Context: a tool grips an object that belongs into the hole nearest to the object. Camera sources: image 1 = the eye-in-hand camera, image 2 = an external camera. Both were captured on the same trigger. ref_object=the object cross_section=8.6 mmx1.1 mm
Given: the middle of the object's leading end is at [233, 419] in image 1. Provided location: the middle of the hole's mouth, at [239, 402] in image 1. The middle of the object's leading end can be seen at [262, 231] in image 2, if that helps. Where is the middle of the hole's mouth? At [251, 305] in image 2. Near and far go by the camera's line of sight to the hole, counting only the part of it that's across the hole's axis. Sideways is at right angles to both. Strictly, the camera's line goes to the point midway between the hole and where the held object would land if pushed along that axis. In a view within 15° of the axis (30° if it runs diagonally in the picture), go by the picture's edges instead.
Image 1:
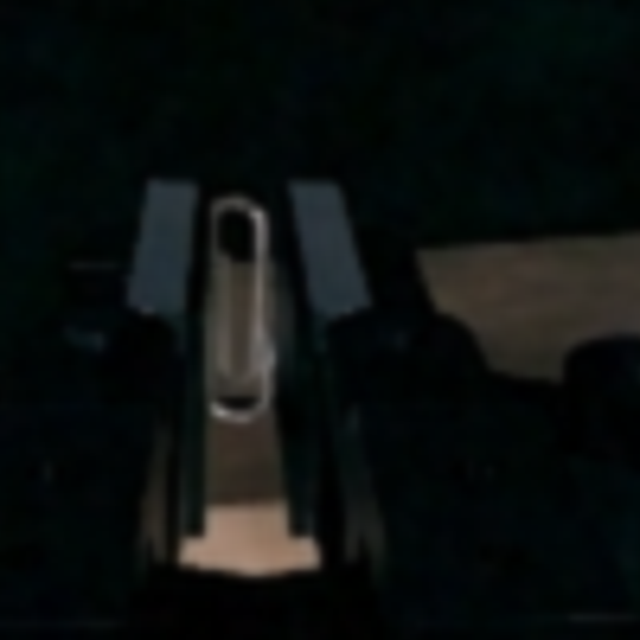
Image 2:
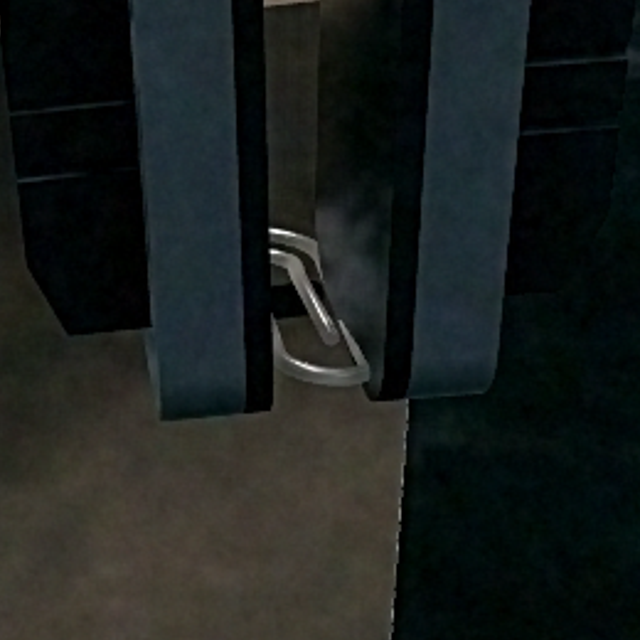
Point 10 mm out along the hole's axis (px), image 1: [232, 325]
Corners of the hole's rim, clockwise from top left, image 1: [197, 400], [281, 394], [282, 404], [196, 410]
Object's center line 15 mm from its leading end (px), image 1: [238, 310]
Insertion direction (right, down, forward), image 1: [0.08, 0.94, 0.34]
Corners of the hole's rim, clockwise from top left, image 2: [187, 298], [315, 282], [314, 313], [187, 328]
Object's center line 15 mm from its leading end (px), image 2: [289, 298]
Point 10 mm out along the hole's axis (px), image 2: [282, 374]
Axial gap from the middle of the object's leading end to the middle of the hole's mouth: 1.4 mm
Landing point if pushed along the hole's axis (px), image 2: [258, 222]
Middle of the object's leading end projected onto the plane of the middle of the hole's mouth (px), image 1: [235, 430]
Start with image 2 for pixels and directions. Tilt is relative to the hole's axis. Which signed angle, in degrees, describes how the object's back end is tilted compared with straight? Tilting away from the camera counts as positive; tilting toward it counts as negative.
-13°
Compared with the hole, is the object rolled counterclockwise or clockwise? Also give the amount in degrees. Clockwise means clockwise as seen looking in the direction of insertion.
10 deg clockwise
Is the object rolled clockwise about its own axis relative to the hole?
Yes
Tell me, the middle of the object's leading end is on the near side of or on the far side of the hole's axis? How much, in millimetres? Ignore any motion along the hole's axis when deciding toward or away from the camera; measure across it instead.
6.6 mm to the near side
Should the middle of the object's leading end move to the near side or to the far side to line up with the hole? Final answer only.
Far side
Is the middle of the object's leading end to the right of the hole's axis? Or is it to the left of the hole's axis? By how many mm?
3.3 mm right
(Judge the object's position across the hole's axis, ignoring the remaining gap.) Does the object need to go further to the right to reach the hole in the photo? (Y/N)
N
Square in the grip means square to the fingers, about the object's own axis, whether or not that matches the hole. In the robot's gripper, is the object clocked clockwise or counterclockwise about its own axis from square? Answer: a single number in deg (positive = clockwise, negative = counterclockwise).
+11
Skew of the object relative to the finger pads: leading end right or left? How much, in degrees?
2 deg right
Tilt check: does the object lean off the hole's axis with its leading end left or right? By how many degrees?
2 deg right
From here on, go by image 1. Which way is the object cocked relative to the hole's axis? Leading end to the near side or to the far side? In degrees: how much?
12 deg to the far side
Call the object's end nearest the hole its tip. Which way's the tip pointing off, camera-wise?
Away from the camera.
